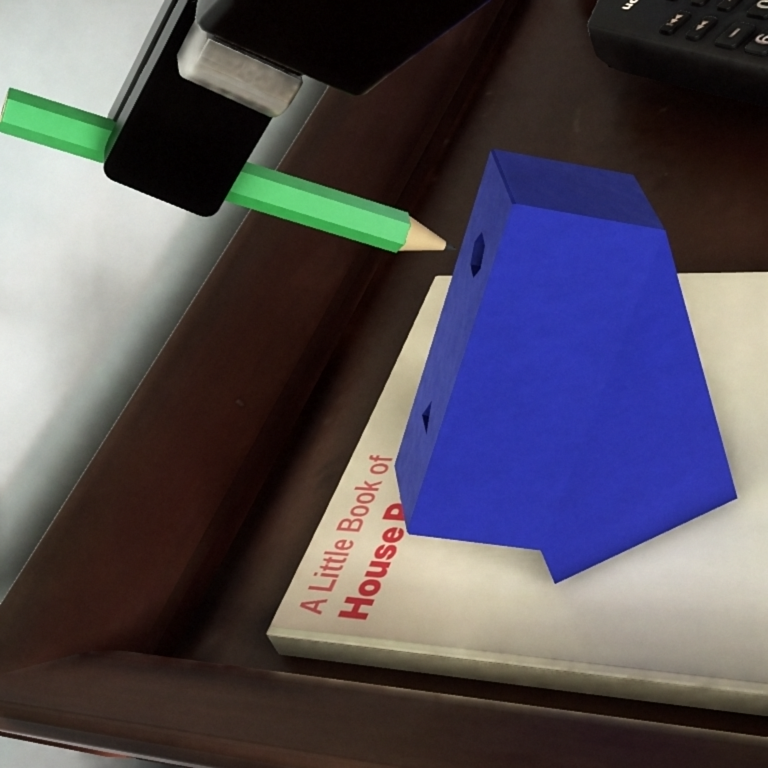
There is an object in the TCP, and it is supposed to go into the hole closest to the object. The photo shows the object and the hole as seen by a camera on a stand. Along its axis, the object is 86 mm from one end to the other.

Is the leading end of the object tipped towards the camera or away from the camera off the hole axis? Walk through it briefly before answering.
If it were straight, the object would be seen about 75° from end-on
It's seen about 70° from end-on
Its tail end leans 75 - 70 = 5° towards the camera, so its leading end points away from the camera
Answer: Away
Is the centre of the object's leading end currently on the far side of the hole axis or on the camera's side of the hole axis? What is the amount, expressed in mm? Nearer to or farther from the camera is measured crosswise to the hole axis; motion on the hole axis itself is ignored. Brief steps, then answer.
Leading end at (455, 249), hole at (477, 254)
Gap along the axis ≈ 4.9 mm
Pushed straight in, it lands at (480, 253)
Its miss has a component of 2.5 px towards the camera
Scale that way ≈ 1.41 px/mm
Offset = 2.5 / 1.41 = 1.8 mm
Answer: Camera's side, 1.8 mm
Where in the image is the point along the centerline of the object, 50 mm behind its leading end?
(205, 171)
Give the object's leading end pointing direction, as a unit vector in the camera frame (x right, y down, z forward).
[0.91, 0.25, 0.33]
